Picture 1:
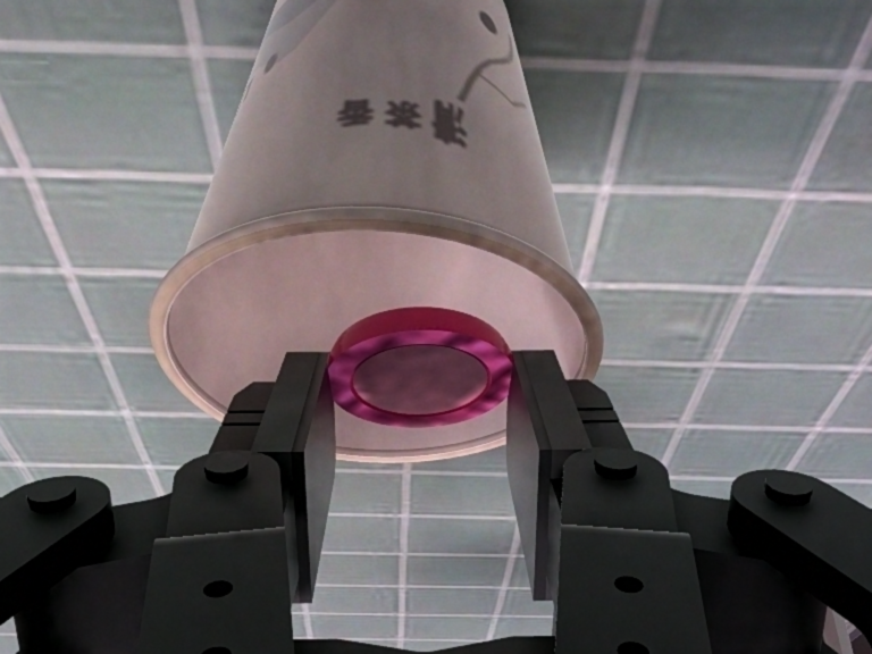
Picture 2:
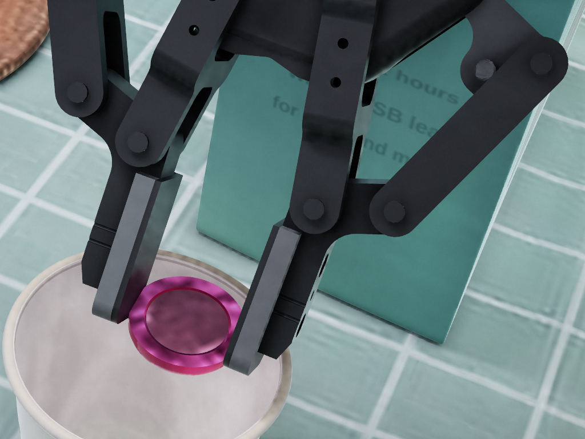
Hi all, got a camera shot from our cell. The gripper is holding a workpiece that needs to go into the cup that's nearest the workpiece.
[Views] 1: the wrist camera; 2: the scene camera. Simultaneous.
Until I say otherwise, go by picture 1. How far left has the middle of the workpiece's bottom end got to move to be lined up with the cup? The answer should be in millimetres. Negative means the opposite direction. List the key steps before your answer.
Leading end at (420, 351), cup at (378, 360)
Gap along the axis ≈ 1.8 mm
Pushed straight in, it lands at (420, 341)
Its miss has a component of 41.1 px right
Scale that way ≈ 6.15 px/mm
Offset = 41.1 / 6.15 = 6.7 mm
Answer: 6.7
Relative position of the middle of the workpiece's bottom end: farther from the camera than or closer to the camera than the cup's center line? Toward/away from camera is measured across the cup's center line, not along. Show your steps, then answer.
Picture 1: leading end at (420, 351), cup at (378, 360)
Picture 2: leading end at (184, 335), cup at (150, 345)
Let g be the gap along the axis, d the offset away from picture 1's camera, and s the offset to the right in picture 1
s ≈ 6.7 mm
In picture 1 it looks -1.8 mm out along the axis: 0.83 g + 0.55 d - 0.01 s = -1.8
In picture 2 it looks 3.8 mm out along the axis: 0.66 g - 0.71 d - 0.24 s = 3.8
Solving: g = 1.8 mm, d = -5.9 mm
Answer: closer
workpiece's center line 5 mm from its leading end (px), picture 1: (420, 377)
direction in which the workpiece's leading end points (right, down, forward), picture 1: [-0.02, -0.82, 0.57]
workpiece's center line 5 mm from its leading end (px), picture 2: (187, 323)
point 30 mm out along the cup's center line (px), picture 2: (163, 263)
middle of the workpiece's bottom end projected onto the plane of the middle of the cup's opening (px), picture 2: (183, 340)
